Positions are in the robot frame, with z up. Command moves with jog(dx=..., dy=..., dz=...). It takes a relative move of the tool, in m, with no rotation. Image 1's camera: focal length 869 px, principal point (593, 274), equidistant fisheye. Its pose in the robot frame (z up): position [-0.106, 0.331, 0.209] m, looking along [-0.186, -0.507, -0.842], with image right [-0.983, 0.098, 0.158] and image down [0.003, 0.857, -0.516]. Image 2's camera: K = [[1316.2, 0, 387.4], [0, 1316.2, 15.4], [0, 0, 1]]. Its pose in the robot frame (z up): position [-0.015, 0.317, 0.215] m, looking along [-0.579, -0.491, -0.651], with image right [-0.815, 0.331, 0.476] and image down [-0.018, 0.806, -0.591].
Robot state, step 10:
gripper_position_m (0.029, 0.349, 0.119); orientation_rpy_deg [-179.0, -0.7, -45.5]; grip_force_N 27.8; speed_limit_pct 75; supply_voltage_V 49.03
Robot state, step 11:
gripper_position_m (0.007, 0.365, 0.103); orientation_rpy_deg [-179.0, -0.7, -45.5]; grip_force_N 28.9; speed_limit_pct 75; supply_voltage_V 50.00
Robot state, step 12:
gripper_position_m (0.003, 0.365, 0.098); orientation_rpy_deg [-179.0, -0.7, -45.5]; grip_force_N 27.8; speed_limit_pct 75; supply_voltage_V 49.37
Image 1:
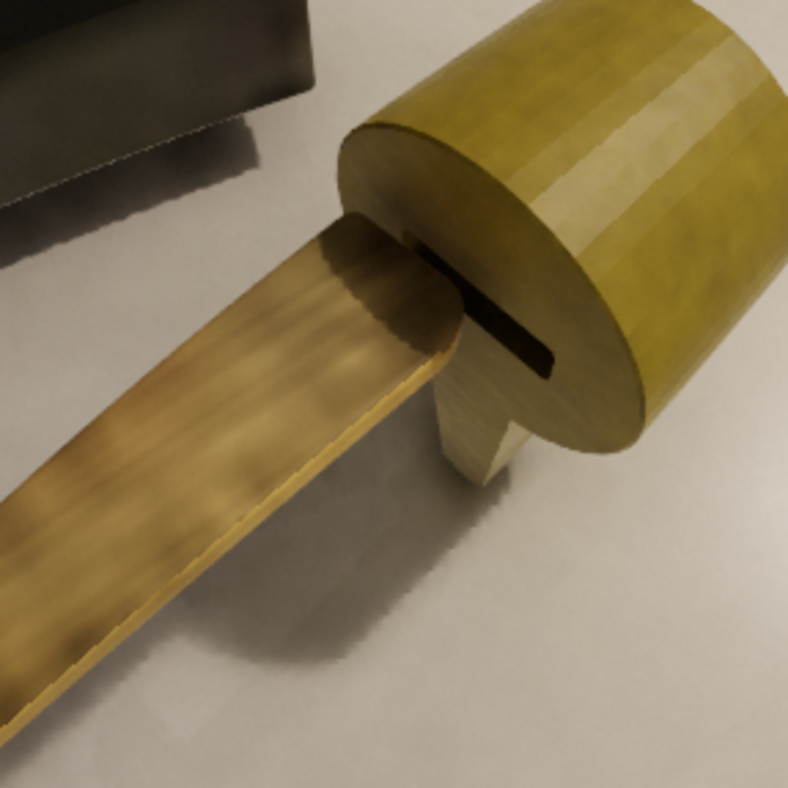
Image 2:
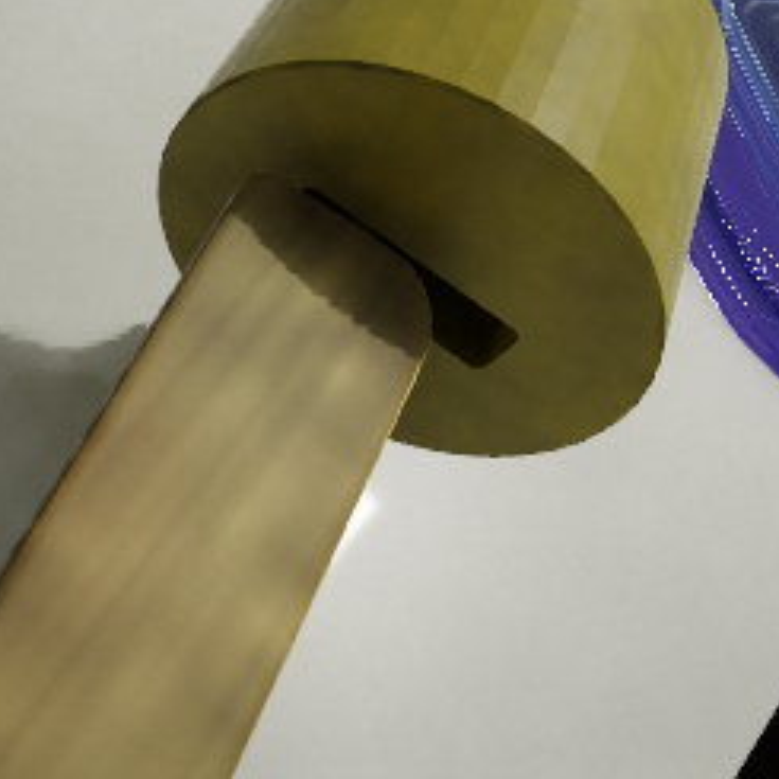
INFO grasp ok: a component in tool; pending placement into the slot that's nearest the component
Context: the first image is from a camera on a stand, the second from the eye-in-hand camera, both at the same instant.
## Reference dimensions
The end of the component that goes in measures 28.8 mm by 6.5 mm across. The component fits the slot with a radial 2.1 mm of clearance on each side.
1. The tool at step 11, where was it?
(0.007, 0.365, 0.103)
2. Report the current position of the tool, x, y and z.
(0.003, 0.365, 0.098)
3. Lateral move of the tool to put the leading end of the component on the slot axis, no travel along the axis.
jog(dx=-0.006, dy=0.006, dz=-0.005)
